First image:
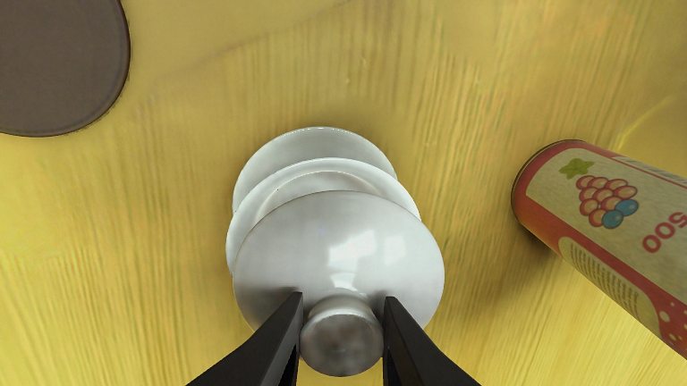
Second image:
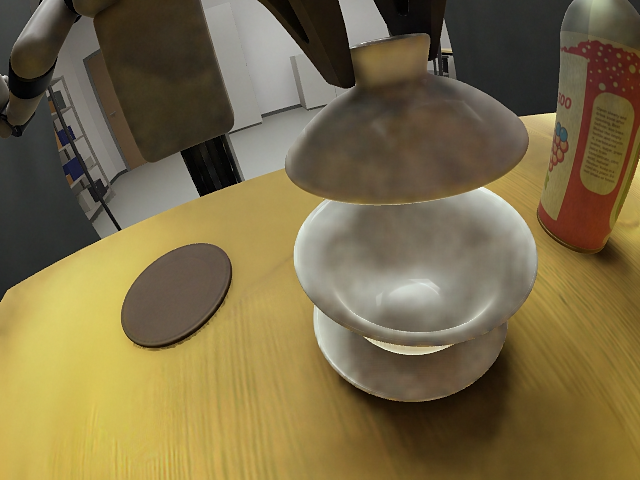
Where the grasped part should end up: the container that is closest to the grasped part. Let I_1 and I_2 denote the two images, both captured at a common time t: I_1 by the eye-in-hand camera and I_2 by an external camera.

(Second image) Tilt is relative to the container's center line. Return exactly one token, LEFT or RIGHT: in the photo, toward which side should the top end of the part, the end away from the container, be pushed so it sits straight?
RIGHT
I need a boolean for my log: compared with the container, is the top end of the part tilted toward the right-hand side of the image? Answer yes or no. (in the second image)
no
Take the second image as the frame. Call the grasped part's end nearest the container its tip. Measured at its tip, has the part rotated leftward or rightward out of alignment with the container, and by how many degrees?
Rightward, 6°
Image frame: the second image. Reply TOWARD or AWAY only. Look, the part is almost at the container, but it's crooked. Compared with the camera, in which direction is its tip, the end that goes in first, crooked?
AWAY
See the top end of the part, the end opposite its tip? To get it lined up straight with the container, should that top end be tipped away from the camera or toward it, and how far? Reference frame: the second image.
Away from the camera, 4 degrees.
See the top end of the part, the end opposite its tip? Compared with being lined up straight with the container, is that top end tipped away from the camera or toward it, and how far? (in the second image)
Toward the camera, 4 degrees.
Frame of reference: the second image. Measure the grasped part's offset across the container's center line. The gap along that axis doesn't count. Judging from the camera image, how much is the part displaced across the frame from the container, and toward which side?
3.8 mm toward the left
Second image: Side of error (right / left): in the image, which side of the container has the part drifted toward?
Left
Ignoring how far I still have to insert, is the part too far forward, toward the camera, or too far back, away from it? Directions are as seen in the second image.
It's too far back.
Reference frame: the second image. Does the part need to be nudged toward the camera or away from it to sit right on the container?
Toward it
